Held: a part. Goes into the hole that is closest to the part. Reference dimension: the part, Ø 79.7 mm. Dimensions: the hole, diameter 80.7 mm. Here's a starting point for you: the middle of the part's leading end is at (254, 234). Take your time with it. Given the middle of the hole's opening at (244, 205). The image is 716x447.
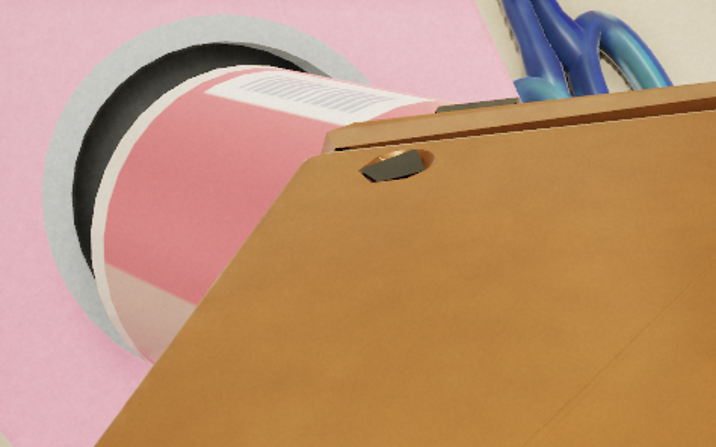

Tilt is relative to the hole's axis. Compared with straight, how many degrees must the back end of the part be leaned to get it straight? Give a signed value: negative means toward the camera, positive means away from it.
-17.8°

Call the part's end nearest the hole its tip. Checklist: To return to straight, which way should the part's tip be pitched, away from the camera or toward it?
The tip should be pitched 17.8° away from the camera.
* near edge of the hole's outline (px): (81, 142)
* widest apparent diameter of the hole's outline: 324 px
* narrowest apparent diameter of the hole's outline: 314 px
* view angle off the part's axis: 33.9 deg
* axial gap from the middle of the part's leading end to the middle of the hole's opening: 17.1 mm
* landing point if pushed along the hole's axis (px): (236, 226)
